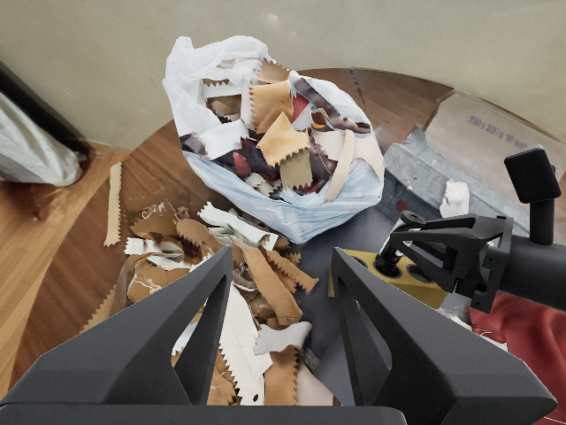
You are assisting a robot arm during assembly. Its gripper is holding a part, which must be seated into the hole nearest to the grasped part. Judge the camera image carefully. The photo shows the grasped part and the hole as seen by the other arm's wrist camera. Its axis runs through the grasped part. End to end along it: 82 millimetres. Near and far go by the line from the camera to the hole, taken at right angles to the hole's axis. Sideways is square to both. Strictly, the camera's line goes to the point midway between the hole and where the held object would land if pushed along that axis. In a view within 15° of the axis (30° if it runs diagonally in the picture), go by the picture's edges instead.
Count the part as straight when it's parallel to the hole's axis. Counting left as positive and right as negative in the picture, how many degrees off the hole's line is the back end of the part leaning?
-8°
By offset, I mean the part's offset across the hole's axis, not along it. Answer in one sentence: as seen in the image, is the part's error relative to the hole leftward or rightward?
Its error is leftward.
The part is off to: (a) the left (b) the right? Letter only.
a
